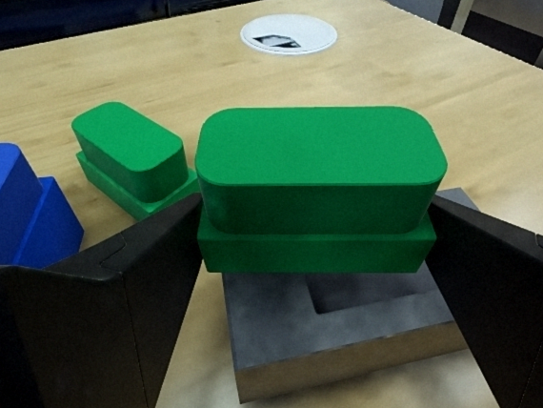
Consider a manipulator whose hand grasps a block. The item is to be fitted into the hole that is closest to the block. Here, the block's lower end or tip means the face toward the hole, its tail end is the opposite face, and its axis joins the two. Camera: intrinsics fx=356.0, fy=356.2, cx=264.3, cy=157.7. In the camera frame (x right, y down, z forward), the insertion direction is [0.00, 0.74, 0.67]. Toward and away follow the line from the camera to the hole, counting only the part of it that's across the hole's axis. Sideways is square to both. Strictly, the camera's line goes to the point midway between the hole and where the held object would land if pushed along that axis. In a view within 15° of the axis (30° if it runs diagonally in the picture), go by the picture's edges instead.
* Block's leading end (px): x=307, y=228
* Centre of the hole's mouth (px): x=387, y=253
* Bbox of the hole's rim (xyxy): [290, 205, 496, 315]
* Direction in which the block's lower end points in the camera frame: [0.03, 0.69, 0.72]
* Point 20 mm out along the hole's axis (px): x=402, y=218
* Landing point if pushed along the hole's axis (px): x=304, y=253
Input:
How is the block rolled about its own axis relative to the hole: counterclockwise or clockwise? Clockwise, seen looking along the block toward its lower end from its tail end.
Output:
Clockwise
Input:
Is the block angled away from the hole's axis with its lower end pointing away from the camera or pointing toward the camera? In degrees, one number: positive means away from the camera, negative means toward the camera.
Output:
+4.2
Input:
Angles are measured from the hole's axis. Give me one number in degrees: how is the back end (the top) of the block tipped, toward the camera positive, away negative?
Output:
+4.2°
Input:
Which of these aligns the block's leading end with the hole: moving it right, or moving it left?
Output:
Right
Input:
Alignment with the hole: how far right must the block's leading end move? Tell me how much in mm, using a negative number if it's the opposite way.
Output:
+28
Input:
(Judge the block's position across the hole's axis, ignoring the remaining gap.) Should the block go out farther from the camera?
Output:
Yes
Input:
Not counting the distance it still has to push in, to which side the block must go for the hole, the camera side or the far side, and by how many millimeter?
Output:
To the far side, 11 mm.
